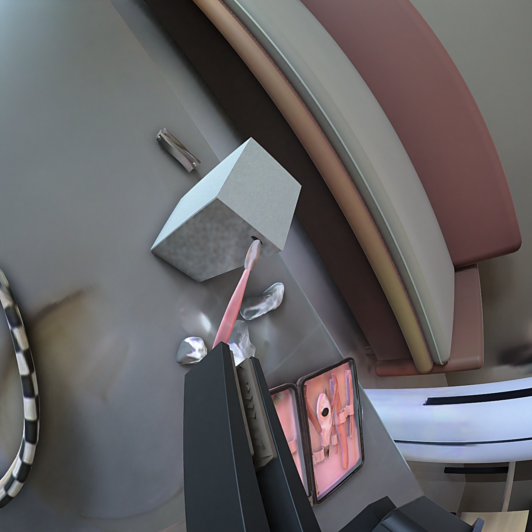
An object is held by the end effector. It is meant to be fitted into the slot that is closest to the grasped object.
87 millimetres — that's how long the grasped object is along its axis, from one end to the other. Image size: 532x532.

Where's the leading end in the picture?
(258, 240)

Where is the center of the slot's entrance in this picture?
(257, 240)

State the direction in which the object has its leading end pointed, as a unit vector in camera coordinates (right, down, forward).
[0.30, -0.89, 0.35]

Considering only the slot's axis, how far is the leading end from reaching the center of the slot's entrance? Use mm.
1.3 mm

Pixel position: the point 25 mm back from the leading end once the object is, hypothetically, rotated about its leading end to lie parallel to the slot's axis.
(242, 283)

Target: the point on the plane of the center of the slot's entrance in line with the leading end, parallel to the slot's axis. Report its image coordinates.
(259, 238)

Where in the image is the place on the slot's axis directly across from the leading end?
(256, 242)

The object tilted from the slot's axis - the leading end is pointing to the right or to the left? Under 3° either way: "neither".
neither

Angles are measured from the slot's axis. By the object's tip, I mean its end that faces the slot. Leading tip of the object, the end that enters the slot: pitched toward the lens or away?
Toward the lens

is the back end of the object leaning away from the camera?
yes
